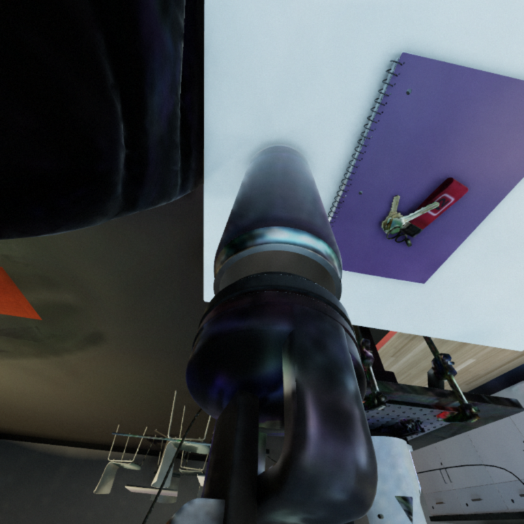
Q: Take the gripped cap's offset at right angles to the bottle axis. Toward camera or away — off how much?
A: 3 mm away from the camera.

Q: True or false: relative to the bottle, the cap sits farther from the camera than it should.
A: True

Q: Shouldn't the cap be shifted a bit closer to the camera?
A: Yes

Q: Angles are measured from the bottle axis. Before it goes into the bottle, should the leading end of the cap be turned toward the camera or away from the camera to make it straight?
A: toward

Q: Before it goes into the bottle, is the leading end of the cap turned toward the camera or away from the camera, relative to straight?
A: away
